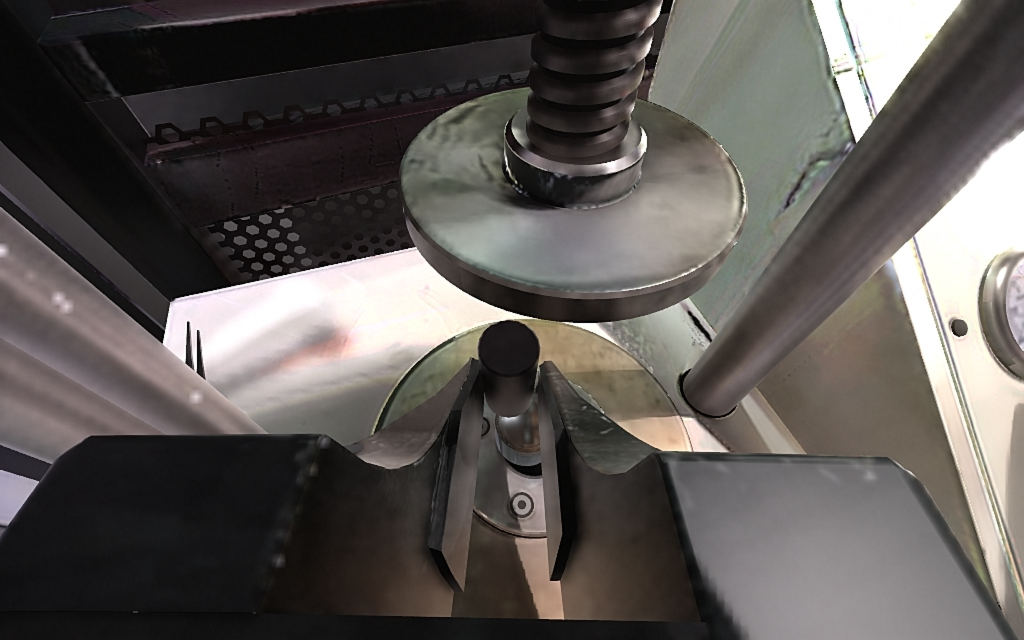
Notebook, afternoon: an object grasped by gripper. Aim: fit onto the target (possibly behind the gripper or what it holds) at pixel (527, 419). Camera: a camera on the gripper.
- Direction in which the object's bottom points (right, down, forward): [0.00, 0.46, 0.89]
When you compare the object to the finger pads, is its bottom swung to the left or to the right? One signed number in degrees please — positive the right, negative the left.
0
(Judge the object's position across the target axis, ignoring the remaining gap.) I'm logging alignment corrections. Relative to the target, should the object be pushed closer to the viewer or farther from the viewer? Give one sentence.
It should be pushed closer to the viewer.
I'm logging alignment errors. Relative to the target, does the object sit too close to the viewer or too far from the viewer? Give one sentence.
It sits too far from the viewer.
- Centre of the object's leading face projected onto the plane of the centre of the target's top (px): [508, 399]
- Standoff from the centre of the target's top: 4.3 mm
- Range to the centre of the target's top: 16.1 cm
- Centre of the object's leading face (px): [509, 394]
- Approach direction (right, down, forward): [-0.02, 0.59, 0.80]
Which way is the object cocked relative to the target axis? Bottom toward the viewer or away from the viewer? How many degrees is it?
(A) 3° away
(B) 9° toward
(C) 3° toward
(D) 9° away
D
